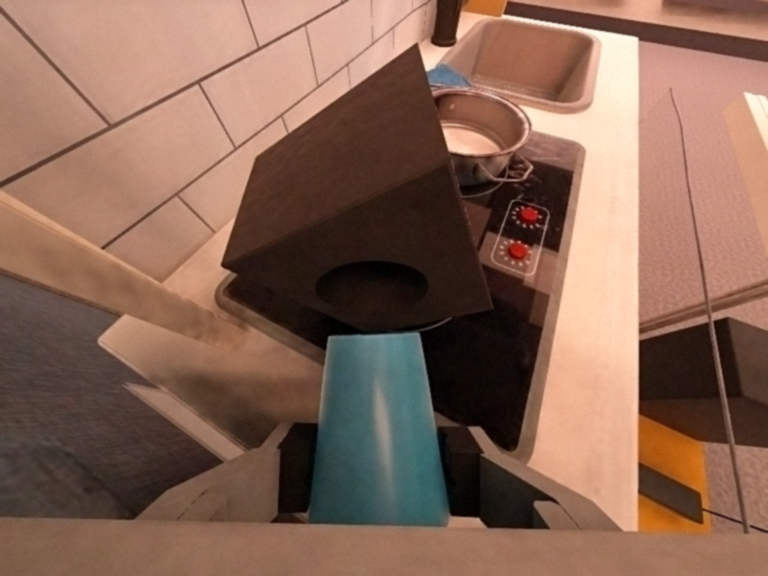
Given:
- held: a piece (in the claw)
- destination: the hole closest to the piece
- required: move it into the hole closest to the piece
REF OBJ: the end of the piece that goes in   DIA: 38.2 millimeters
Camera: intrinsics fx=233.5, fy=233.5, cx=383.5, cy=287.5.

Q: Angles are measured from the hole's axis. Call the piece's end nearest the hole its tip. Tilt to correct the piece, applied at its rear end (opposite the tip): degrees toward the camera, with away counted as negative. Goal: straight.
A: 17°
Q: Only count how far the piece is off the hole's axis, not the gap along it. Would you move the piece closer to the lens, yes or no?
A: Yes
